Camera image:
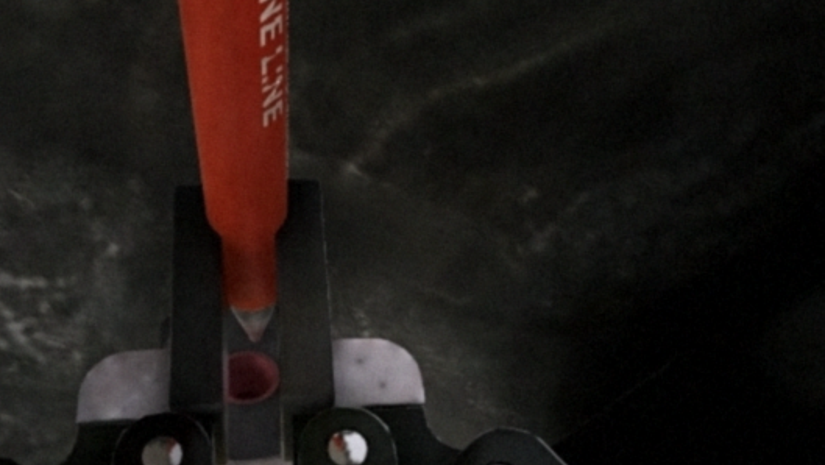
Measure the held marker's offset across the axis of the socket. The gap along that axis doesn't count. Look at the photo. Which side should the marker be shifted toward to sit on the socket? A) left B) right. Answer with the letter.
A
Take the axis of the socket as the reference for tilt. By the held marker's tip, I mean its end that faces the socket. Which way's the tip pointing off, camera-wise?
Away from the camera.
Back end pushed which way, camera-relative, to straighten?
Away from the camera.
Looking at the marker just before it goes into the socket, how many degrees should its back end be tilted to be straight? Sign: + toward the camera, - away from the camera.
-16°
